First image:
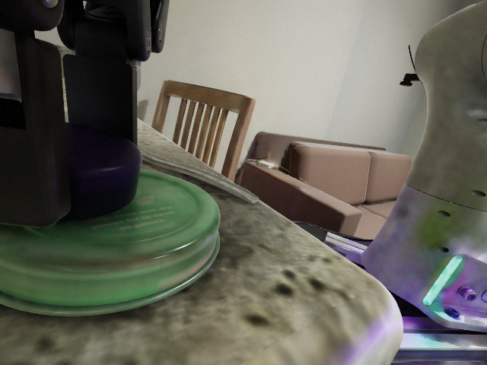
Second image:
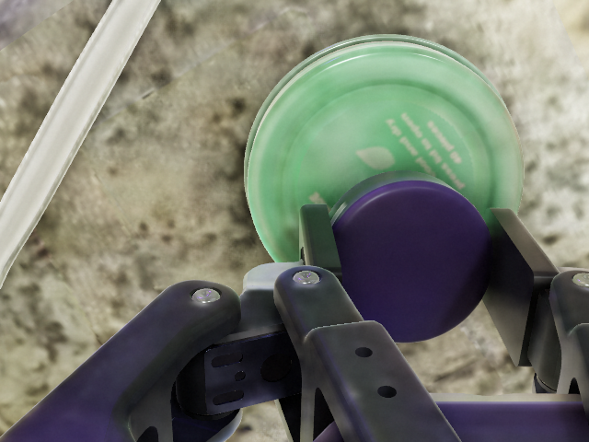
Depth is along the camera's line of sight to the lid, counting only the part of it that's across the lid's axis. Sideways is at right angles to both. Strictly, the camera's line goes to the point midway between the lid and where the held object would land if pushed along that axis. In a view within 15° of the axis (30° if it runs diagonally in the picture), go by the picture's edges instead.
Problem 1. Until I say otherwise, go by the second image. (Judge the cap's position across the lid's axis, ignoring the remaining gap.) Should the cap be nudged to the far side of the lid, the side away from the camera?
No

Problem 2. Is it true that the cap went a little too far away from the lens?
Yes

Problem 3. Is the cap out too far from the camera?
Yes

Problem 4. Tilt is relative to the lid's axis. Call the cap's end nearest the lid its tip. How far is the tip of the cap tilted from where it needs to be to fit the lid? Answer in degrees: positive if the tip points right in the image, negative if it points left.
-5.7°

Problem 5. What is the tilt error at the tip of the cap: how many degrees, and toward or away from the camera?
3.5° away from the camera

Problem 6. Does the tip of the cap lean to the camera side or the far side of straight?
It leans to the far side, by 3.5°.
